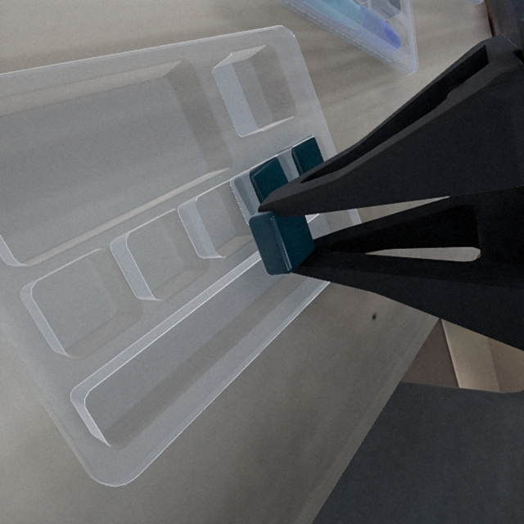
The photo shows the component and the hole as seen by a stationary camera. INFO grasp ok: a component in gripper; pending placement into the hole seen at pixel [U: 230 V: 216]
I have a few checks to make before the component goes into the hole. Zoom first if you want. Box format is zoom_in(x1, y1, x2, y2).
zoom_in(160, 110, 370, 320)
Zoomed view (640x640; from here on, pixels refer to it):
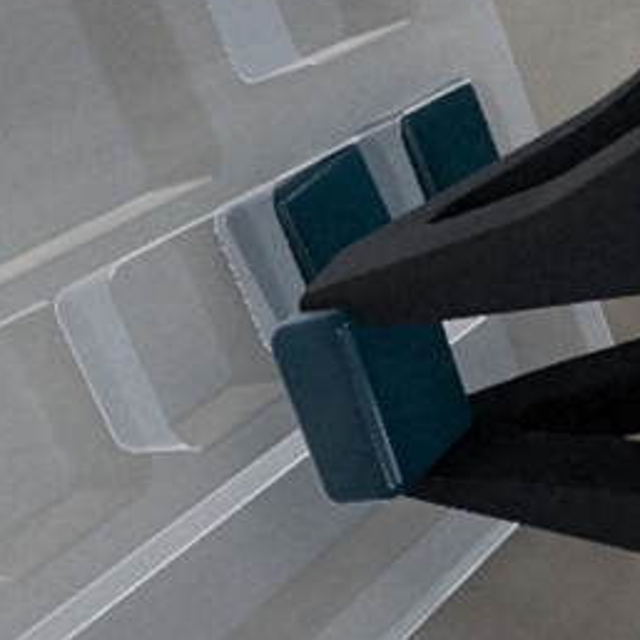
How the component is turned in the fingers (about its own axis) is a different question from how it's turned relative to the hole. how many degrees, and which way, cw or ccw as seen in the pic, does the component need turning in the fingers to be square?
6.0° ccw
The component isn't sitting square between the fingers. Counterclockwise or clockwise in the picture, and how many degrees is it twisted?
Clockwise, 6.0°
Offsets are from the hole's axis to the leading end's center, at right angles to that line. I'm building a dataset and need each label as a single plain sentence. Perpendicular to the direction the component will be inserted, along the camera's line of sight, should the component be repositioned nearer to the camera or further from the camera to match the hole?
It should be repositioned nearer to the camera.
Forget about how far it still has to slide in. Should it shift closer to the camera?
Yes
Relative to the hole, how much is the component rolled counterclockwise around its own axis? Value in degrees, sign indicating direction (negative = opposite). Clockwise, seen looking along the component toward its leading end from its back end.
-1.1
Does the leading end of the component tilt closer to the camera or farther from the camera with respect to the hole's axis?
Closer
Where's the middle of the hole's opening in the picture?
(216, 325)
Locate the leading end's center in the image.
(337, 388)
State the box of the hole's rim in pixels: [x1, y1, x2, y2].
[101, 197, 315, 461]
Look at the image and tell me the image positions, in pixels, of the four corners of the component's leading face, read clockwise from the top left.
(256, 335), (352, 271), (407, 434), (322, 512)
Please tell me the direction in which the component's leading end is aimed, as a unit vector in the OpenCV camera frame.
[-0.80, 0.10, 0.59]
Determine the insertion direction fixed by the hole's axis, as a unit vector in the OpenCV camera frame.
[-0.71, 0.09, 0.70]
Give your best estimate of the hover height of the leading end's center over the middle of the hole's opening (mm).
11.3 mm
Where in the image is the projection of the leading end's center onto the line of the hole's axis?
(286, 307)
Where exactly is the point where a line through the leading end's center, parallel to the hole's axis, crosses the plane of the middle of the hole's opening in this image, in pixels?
(266, 401)
